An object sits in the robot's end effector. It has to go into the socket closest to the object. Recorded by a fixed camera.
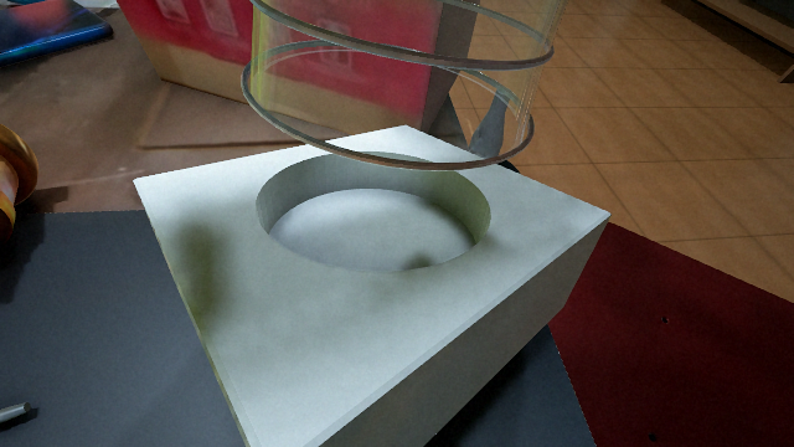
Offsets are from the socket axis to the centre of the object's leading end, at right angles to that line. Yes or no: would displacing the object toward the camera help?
No

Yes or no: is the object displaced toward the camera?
Yes

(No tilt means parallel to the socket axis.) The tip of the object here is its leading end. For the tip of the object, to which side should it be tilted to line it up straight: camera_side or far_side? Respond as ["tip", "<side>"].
["tip", "camera_side"]

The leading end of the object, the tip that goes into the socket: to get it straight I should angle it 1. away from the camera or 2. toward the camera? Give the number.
2

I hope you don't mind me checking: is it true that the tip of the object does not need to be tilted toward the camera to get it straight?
No

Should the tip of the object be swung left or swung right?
It should be swung right.

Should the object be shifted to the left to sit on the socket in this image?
Yes

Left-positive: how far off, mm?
-2.4 mm

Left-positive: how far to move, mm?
2.4 mm
